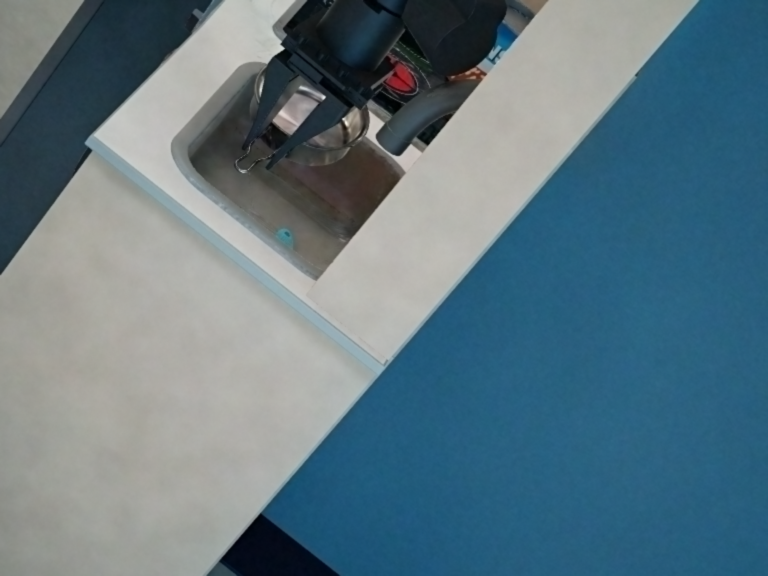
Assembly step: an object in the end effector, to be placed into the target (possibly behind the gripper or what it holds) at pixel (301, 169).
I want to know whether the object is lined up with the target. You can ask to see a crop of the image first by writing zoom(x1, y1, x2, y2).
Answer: zoom(90, 0, 530, 440)
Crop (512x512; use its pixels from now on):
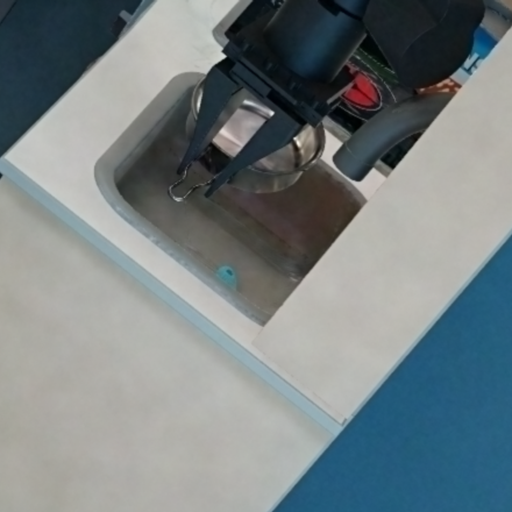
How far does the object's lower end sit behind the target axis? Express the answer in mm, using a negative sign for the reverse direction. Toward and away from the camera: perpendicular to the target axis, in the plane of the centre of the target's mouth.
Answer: 21
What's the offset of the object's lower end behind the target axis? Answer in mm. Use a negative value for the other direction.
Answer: 21
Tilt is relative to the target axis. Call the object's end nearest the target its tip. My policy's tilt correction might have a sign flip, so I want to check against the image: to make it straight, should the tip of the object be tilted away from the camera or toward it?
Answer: The tip should be tilted toward the camera.
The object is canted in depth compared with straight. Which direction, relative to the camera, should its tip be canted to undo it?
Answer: Toward the camera
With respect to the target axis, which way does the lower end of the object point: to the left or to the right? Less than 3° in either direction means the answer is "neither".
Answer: right
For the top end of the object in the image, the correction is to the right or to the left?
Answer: right
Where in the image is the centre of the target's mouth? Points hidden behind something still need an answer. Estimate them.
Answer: (245, 197)
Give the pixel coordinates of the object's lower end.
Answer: (242, 149)
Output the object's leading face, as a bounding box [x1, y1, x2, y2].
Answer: [186, 105, 297, 193]
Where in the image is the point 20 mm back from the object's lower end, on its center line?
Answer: (253, 130)
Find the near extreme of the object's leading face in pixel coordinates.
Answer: (218, 181)
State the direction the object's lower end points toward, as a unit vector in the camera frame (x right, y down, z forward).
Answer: [-0.39, 0.61, 0.69]
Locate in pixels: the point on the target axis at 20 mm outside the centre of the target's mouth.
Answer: (262, 176)
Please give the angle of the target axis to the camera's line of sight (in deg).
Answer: 62
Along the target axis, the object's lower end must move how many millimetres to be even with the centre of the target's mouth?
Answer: 16 mm
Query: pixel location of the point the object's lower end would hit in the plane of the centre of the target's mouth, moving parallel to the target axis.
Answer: (229, 165)
